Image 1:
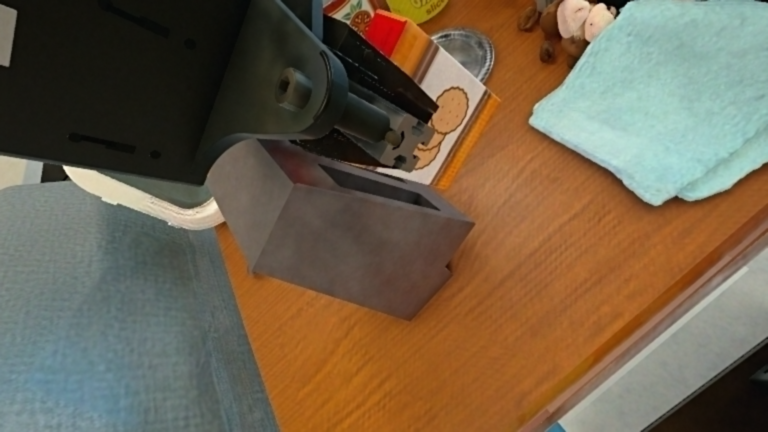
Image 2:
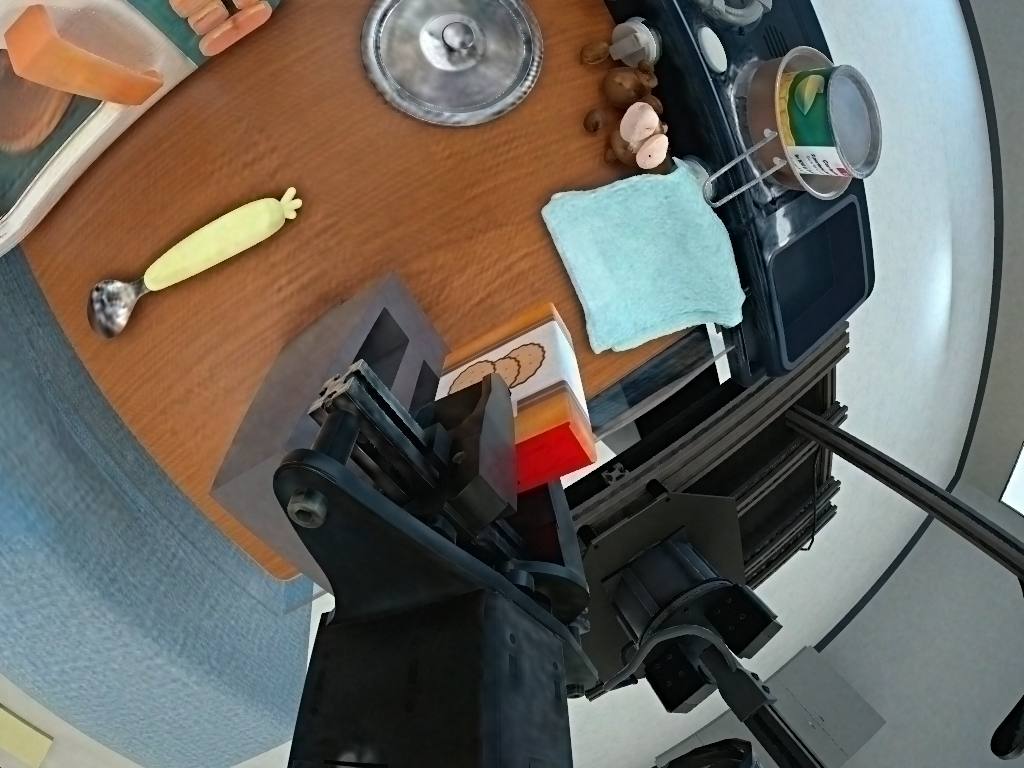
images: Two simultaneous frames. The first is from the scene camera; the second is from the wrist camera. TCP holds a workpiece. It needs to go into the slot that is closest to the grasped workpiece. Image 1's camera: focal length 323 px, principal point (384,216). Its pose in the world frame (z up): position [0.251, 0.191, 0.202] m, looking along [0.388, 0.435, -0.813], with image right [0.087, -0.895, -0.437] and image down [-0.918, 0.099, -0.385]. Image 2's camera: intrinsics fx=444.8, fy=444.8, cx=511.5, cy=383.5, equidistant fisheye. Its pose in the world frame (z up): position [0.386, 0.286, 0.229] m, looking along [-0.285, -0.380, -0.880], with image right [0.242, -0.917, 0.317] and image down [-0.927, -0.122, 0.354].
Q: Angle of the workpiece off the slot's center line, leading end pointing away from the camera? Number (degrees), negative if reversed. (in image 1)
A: 1
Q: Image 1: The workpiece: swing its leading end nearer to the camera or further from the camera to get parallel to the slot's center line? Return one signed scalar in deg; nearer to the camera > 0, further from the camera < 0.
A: 1
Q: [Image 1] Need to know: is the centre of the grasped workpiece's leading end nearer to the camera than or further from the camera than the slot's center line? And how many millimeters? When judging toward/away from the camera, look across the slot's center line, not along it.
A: Nearer, 5 mm
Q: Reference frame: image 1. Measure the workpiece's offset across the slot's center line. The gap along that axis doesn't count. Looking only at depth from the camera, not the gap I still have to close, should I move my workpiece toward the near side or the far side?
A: Toward the far side.
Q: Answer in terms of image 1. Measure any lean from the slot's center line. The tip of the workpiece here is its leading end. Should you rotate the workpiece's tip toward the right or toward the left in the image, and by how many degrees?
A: Toward the left, 2°
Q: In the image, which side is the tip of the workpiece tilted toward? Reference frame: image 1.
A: Right
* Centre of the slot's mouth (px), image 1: (388,190)
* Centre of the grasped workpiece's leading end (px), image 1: (392,169)
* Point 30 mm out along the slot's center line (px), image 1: (423,132)
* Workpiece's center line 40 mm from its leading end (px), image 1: (439,81)
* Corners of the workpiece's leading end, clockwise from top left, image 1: (316,141), (425,174), (447,190), (339,162)
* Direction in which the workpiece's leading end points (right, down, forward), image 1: [-0.46, 0.83, 0.32]
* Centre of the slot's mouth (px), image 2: (423,426)
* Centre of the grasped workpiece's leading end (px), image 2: (445,425)
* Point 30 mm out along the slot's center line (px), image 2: (495,391)
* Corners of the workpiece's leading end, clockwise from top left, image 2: (444,355), (467,385), (447,521), (411,487)
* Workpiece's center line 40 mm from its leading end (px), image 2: (549,377)
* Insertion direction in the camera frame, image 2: [-0.87, 0.43, 0.24]
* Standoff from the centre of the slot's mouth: 10 mm
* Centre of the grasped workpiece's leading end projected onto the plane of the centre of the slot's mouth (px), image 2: (422,437)
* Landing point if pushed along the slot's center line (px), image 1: (380,189)
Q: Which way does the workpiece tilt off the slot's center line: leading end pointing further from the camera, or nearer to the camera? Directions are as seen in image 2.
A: Further
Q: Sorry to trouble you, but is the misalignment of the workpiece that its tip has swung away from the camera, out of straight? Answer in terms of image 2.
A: Yes
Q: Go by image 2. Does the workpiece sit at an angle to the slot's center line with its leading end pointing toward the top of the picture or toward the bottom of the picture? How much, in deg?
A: 0°
